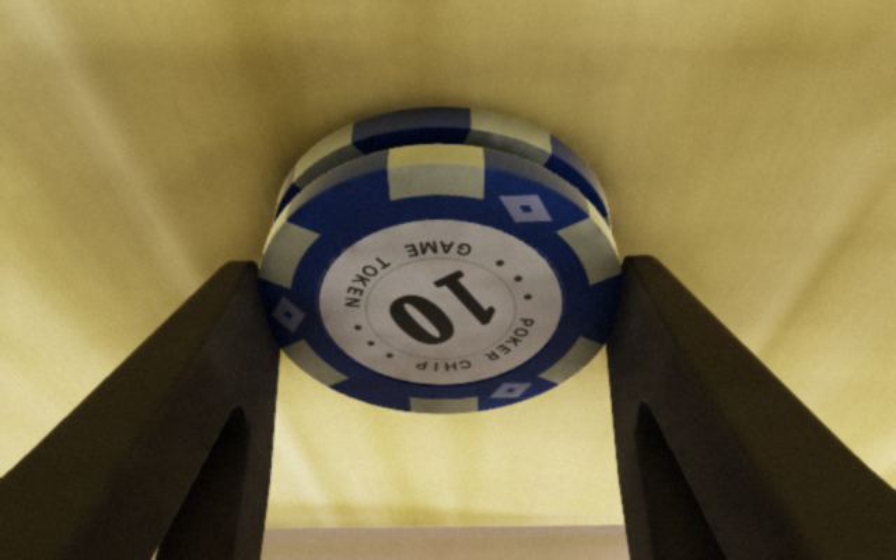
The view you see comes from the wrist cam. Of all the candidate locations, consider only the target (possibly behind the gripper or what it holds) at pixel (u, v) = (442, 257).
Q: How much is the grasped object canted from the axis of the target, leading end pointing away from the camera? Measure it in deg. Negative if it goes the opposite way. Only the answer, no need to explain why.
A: +8
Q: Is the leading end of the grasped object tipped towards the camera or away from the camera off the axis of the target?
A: away
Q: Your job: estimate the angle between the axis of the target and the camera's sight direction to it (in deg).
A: 51
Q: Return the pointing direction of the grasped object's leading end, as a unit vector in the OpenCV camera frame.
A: [0.00, -0.71, 0.71]
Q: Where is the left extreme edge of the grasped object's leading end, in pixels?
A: (265, 290)
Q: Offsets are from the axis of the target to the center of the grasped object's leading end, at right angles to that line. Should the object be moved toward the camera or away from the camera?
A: away from the camera
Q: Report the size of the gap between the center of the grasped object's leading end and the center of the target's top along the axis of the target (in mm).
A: 5.6
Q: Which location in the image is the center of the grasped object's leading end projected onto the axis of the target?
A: (441, 295)
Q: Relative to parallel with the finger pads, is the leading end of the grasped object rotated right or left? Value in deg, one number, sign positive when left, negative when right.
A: 0
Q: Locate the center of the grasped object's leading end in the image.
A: (441, 291)
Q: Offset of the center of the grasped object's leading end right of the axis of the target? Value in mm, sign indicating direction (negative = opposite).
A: -0.1
